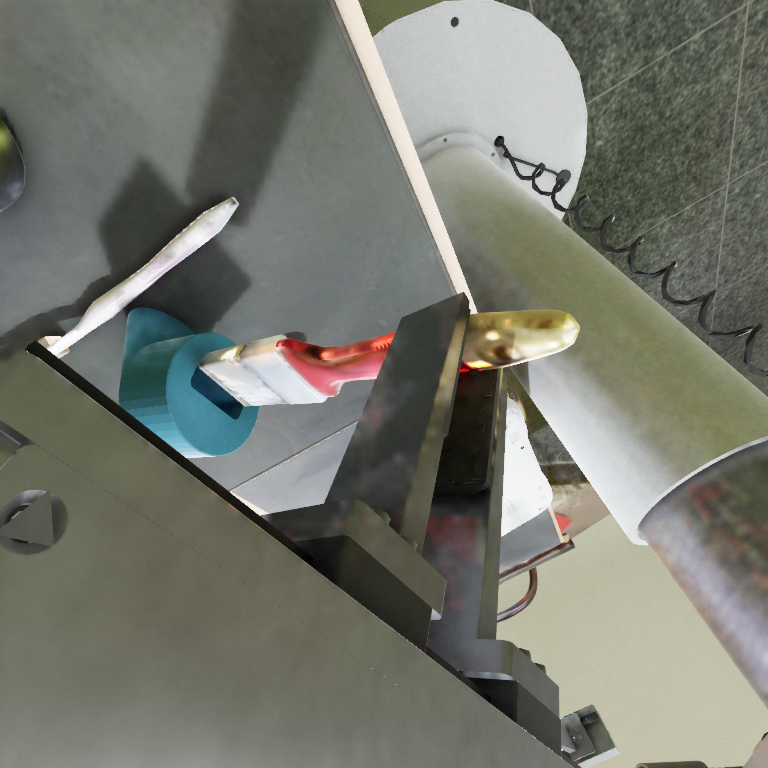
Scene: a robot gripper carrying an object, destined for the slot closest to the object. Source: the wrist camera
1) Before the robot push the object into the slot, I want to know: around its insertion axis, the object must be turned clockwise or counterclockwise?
Counterclockwise
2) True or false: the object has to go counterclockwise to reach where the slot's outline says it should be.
True.
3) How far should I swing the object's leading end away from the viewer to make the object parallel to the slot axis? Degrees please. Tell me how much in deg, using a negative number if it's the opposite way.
-19.4
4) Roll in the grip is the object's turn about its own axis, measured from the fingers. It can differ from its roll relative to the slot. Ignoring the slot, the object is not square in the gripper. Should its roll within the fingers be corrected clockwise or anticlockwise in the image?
Clockwise
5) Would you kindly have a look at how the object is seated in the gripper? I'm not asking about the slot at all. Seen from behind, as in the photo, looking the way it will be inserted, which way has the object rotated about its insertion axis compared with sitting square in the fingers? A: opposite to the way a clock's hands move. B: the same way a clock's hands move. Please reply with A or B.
A
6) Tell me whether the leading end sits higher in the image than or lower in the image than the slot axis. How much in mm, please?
6.7 mm higher
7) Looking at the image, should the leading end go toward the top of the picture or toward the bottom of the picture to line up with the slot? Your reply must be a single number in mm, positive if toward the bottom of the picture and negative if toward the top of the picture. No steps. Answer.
6.7
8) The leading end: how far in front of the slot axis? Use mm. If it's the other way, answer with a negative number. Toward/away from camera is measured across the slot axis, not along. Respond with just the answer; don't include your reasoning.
0.5
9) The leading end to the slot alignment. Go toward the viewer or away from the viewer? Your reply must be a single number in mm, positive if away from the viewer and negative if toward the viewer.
0.5
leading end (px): [225, 380]
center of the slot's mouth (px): [218, 393]
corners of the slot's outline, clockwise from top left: [198, 362], [245, 401], [237, 422], [188, 384]
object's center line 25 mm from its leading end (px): [248, 377]
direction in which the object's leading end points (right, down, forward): [-0.71, 0.07, 0.70]
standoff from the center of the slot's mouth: 7.1 mm
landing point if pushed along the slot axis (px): [216, 382]
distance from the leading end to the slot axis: 6.7 mm
